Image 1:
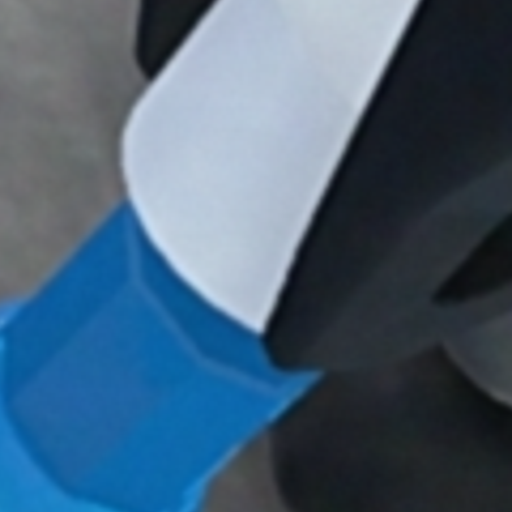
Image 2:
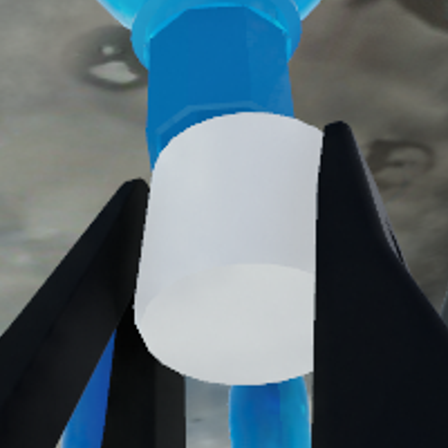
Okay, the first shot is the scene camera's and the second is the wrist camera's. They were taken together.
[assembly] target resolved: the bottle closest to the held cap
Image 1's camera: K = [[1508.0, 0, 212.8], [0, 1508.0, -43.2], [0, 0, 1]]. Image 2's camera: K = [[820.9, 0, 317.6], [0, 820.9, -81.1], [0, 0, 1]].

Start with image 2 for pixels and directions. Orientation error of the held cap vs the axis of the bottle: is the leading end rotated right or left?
right
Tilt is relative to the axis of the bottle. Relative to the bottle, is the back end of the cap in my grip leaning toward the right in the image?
No
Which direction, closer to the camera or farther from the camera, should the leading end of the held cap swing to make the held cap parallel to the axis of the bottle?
closer
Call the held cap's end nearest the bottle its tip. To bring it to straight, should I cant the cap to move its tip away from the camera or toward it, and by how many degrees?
Tip toward the camera, 7°
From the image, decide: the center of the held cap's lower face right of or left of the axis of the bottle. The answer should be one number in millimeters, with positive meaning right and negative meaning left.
+4.3
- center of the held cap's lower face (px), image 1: [262, 206]
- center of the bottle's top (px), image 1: [227, 284]
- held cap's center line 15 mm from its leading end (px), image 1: [351, 106]
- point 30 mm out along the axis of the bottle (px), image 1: [438, 79]
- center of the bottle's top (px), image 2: [222, 148]
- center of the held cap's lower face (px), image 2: [251, 181]
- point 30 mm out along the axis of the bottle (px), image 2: [230, 336]
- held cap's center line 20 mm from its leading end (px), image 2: [249, 300]
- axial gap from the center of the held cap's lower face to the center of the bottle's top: 6.9 mm
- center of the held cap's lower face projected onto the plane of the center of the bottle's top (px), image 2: [248, 145]
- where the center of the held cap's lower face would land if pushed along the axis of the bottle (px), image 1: [218, 249]
